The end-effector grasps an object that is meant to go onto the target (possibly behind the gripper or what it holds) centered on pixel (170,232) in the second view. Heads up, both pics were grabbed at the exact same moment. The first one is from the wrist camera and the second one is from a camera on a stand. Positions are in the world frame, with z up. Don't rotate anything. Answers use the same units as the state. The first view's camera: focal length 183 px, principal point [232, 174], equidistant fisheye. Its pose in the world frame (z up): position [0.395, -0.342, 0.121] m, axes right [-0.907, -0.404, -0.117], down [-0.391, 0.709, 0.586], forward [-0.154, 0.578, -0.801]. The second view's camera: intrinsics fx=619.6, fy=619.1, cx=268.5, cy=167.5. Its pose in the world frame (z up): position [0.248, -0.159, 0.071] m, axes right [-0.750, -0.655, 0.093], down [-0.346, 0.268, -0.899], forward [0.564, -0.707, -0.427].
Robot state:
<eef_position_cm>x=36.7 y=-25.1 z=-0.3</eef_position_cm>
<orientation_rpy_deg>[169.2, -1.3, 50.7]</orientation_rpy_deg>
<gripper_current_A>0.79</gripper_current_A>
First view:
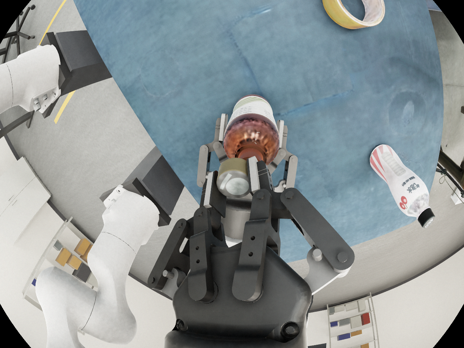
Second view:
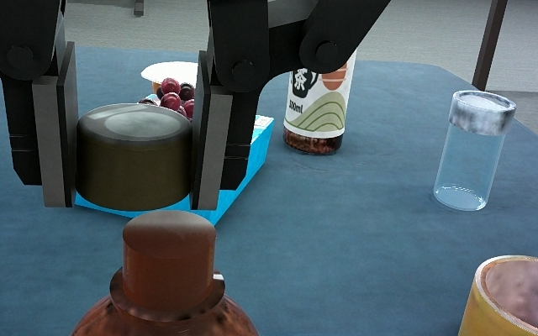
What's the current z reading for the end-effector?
-0.3 cm
